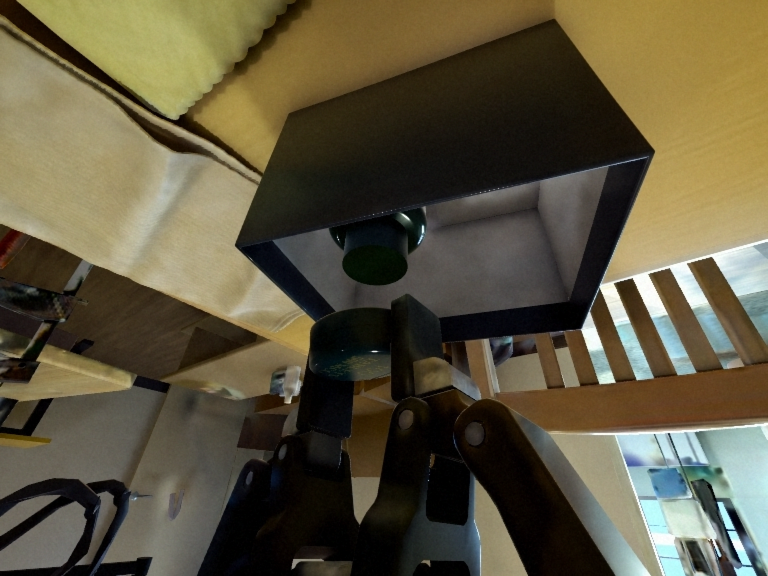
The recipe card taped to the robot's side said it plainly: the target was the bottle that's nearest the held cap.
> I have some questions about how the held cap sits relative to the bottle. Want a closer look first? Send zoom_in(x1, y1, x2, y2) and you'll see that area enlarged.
zoom_in(240, 170, 470, 400)
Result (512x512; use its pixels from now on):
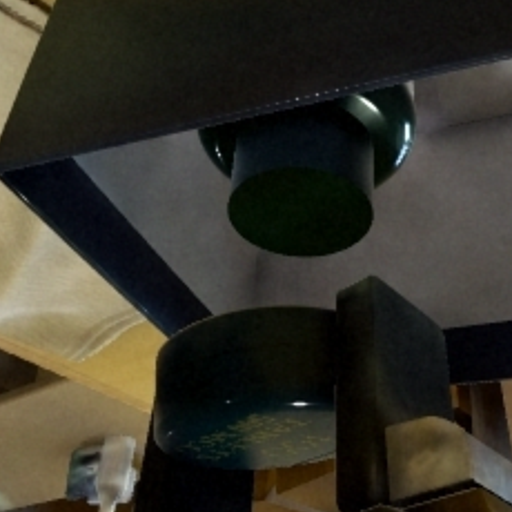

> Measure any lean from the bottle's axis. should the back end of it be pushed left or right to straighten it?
left

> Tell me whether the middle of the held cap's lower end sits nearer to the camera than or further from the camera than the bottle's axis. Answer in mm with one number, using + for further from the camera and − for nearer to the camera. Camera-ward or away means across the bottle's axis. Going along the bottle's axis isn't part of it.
-5.2

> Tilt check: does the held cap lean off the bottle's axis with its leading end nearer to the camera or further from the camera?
nearer

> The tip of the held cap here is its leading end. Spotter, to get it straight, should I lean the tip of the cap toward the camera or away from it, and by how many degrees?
Away from the camera, 4°

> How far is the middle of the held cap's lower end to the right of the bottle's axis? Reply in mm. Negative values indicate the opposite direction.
-3.8

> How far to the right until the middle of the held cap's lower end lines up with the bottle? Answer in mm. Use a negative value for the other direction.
3.8

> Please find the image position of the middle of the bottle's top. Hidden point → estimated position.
(300, 216)

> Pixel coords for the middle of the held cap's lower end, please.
(270, 353)

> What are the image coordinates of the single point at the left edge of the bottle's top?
(226, 210)

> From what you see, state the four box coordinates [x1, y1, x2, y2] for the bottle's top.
[227, 167, 373, 257]

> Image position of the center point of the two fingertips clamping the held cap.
(291, 349)

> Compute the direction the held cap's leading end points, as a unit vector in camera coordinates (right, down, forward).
[-0.11, -0.86, 0.49]

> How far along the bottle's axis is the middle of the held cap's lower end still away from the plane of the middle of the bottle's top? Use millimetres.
35.1 mm

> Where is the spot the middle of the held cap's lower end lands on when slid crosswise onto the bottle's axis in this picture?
(290, 367)

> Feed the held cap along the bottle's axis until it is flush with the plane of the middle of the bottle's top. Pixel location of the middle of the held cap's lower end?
(283, 199)

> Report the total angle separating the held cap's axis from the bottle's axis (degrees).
9 deg
